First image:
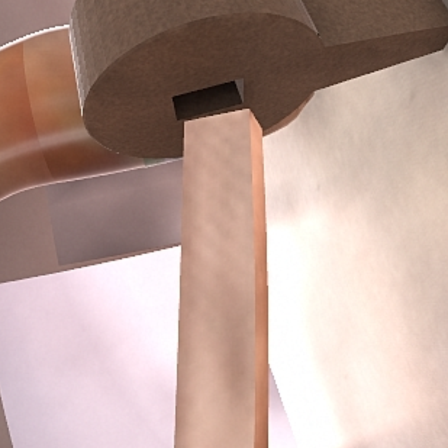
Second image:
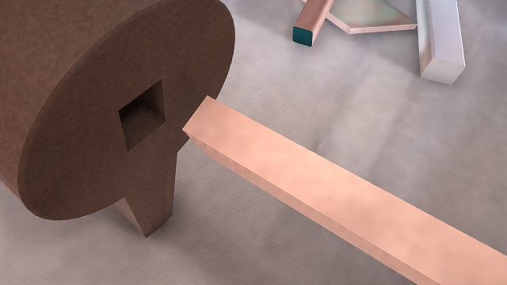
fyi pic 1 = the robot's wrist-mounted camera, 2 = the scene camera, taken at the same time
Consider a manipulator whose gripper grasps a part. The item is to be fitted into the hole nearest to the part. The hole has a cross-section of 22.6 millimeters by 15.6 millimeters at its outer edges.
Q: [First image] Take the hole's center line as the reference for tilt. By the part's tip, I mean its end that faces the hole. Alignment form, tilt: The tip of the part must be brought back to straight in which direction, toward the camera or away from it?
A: The tip must be brought back 4° toward the camera.
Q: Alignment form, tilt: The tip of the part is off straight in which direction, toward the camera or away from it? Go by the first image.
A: The tip is off straight by 4° away from the camera.
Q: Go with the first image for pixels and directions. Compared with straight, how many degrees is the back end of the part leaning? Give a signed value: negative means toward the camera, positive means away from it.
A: -4°
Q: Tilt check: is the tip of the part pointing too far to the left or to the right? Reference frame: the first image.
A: right
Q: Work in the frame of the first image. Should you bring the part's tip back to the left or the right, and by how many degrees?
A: The left, 15°
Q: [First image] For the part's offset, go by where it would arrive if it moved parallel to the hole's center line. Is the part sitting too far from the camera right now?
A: No
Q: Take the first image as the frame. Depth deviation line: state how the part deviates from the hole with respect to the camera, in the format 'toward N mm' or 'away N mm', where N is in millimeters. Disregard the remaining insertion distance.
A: toward 11 mm
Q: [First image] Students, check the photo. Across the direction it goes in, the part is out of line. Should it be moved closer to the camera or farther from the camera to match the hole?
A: Farther
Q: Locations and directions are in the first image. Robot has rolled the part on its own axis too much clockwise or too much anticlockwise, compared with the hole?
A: anticlockwise
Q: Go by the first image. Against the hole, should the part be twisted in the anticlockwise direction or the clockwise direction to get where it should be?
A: clockwise
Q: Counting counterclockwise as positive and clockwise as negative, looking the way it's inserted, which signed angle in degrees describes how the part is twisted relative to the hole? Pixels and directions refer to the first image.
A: 19°
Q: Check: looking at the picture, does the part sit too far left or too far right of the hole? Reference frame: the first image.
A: Too far right
